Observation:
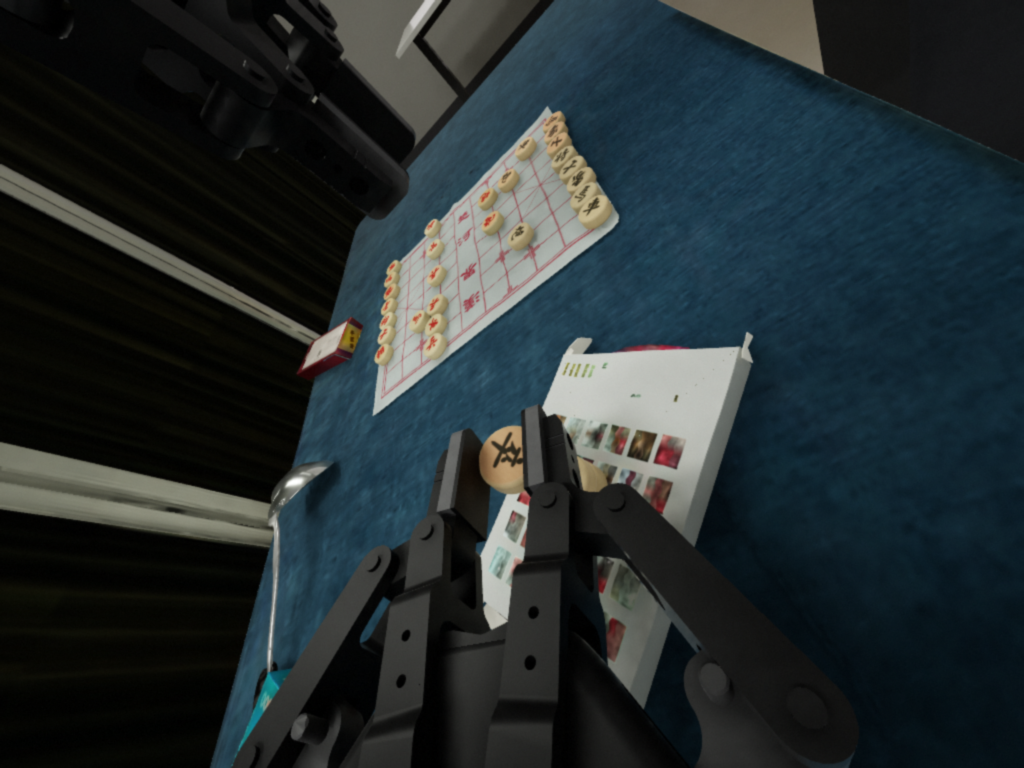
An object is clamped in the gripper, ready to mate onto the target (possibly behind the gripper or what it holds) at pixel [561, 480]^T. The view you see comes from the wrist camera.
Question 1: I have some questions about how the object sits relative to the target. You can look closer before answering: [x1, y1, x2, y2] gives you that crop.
[470, 420, 610, 560]
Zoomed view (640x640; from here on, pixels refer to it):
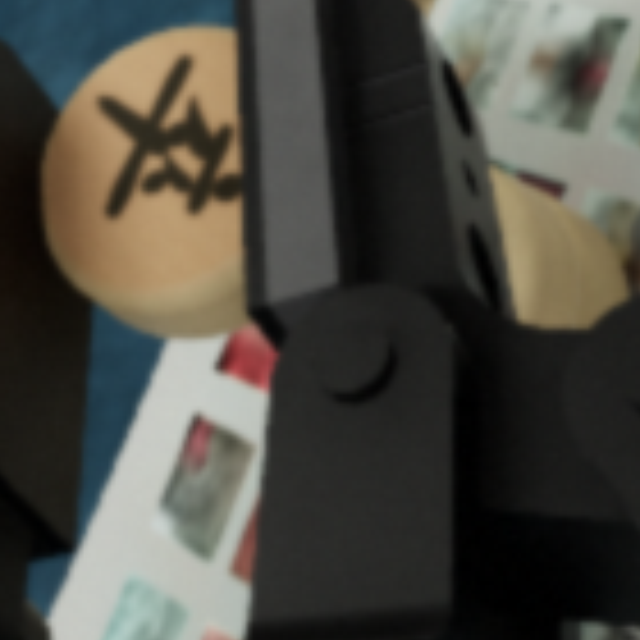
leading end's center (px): (214,200)
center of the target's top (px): (418,274)
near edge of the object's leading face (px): (329,262)
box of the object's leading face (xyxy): [84, 68, 351, 344]
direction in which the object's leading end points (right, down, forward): [0.42, 0.53, 0.74]
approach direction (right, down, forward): [0.65, 0.43, 0.63]
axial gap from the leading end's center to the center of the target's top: 29.5 mm
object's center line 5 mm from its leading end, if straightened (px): (176,183)
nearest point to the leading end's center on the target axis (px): (224,182)
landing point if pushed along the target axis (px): (409,291)
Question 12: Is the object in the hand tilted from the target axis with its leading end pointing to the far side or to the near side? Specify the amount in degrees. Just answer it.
far side, 13 deg
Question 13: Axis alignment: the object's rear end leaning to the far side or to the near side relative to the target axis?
near side
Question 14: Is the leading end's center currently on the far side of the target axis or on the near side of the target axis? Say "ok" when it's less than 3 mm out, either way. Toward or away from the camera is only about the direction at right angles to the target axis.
ok
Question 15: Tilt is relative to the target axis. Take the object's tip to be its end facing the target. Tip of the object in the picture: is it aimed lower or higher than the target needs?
lower
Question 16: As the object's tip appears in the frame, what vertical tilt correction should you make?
Tip tilted up
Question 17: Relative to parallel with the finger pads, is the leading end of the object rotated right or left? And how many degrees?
0 deg
